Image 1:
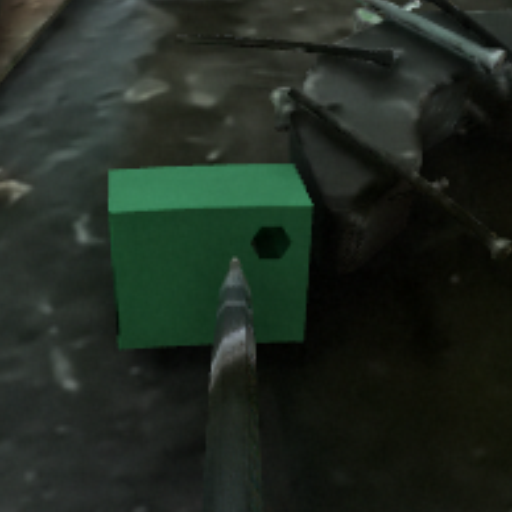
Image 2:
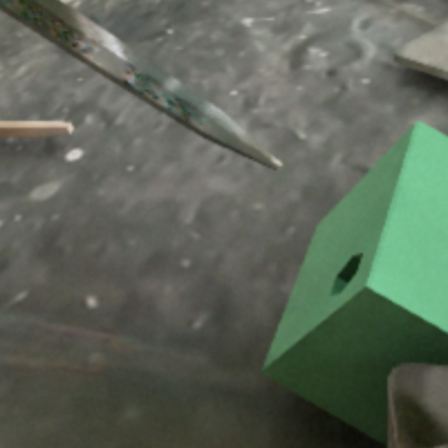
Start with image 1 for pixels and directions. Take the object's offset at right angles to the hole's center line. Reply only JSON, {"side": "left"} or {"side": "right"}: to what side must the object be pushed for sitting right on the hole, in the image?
{"side": "right"}
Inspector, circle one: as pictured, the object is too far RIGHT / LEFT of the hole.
Left
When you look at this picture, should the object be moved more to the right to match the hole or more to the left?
right
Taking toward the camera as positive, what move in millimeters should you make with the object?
-6 mm
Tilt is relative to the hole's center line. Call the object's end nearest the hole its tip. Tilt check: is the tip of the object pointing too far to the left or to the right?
right
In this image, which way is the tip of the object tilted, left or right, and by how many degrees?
Right, 6 degrees
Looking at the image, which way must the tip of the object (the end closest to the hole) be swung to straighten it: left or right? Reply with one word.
left
